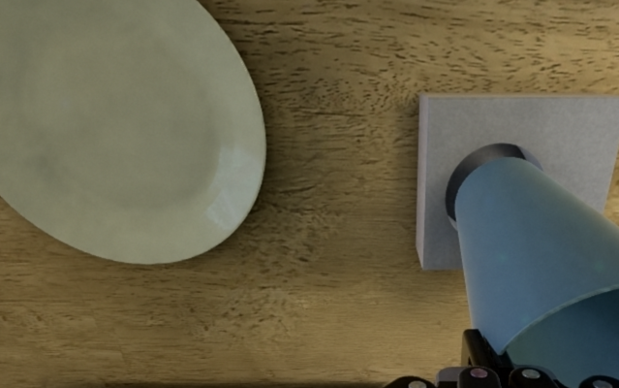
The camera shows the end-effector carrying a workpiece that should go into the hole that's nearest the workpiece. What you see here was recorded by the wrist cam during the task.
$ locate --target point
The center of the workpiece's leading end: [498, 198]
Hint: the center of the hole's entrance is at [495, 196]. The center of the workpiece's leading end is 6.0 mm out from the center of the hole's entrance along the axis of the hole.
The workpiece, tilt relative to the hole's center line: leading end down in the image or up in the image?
Up
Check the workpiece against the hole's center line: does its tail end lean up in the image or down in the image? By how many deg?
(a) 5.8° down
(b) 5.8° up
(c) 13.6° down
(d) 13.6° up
c
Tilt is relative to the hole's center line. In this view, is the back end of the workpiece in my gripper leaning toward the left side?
No
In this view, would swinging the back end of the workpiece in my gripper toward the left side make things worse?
No
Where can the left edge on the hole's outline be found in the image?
[445, 197]
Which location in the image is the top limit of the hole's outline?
[501, 142]
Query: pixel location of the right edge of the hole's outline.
[545, 195]
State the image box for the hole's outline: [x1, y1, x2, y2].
[445, 143, 545, 244]
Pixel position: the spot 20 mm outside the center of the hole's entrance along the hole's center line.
[505, 206]
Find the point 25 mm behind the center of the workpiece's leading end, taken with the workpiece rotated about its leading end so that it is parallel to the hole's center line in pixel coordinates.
[511, 211]
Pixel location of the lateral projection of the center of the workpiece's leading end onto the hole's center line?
[498, 199]
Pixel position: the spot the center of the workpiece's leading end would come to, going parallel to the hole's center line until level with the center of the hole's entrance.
[495, 196]
